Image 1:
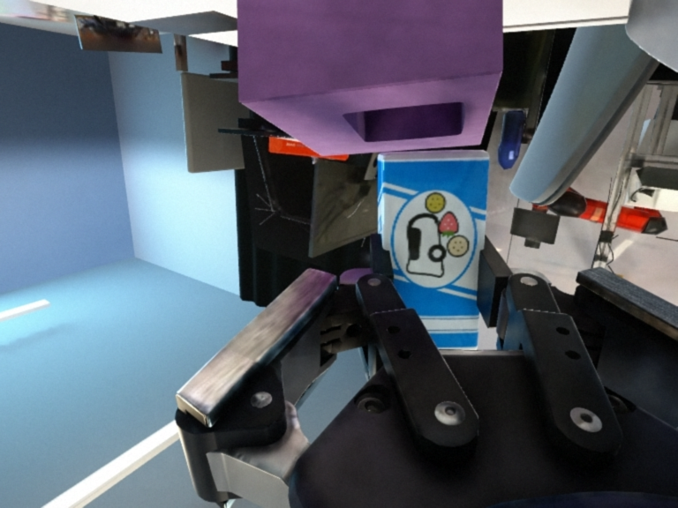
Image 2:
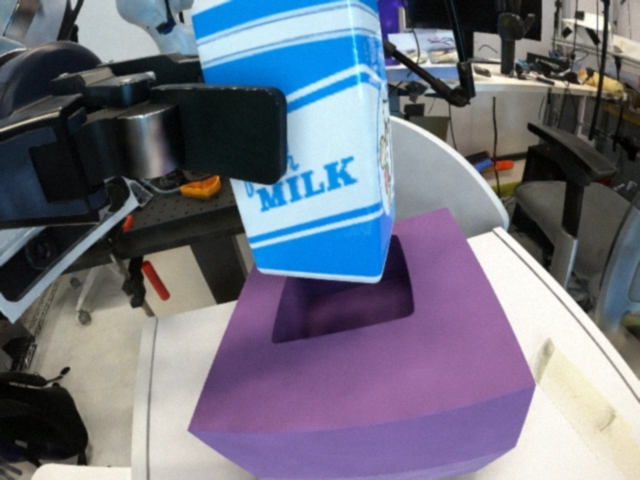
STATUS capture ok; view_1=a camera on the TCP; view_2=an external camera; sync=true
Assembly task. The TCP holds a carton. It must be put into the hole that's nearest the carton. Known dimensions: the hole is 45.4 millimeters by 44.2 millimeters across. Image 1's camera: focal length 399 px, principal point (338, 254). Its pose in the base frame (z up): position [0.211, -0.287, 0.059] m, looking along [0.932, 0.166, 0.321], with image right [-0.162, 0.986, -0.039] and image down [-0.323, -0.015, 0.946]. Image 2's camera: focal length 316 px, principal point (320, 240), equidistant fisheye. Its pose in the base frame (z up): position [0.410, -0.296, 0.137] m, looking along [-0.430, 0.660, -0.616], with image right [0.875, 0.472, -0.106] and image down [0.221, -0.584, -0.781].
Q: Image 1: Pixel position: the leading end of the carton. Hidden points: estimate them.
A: (427, 151)
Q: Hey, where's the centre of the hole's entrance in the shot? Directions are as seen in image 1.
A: (407, 125)
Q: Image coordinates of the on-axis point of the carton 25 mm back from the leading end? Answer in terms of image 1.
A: (426, 213)
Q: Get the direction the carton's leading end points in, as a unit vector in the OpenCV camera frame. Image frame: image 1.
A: [-0.03, -0.97, -0.26]
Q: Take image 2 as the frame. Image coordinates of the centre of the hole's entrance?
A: (341, 283)
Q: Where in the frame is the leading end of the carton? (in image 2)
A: (332, 244)
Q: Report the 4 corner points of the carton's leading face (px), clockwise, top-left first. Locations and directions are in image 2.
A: (298, 215), (394, 217), (380, 286), (257, 275)
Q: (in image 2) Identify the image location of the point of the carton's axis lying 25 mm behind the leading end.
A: (321, 175)
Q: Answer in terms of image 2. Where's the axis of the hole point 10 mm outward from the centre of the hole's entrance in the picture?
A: (330, 259)
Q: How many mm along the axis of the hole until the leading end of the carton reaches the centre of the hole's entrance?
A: 11.0 mm
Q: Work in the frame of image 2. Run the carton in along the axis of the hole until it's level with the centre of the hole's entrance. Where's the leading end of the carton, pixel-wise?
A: (342, 269)
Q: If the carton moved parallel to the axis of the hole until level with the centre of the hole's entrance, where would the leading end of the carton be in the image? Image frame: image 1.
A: (427, 123)
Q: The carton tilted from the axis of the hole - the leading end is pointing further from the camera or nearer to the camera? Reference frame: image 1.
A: Nearer
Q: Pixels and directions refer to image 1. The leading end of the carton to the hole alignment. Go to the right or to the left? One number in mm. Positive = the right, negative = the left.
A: -7.8
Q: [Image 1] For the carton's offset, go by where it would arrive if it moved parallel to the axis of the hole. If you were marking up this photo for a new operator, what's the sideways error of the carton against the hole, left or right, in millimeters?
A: Right, 7.8 mm
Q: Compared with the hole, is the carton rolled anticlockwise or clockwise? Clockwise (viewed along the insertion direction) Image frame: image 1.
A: Clockwise
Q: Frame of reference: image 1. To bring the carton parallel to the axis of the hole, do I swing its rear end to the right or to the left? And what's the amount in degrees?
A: 1 degree right
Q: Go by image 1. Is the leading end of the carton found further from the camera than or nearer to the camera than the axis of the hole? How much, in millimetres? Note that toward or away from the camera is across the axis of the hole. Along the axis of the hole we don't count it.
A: 0.2 mm nearer
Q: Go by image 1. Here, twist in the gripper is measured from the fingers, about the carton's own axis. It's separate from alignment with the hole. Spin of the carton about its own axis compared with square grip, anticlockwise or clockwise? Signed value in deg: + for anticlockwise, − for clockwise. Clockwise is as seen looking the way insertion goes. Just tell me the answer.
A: 0
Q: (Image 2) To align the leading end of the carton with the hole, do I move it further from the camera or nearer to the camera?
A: Nearer
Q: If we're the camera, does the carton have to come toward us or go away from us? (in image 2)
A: toward us
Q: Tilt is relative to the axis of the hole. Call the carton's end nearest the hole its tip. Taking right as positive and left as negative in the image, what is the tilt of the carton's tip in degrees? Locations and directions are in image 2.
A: -12°
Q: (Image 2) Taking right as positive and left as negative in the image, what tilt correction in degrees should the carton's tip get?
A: 12°
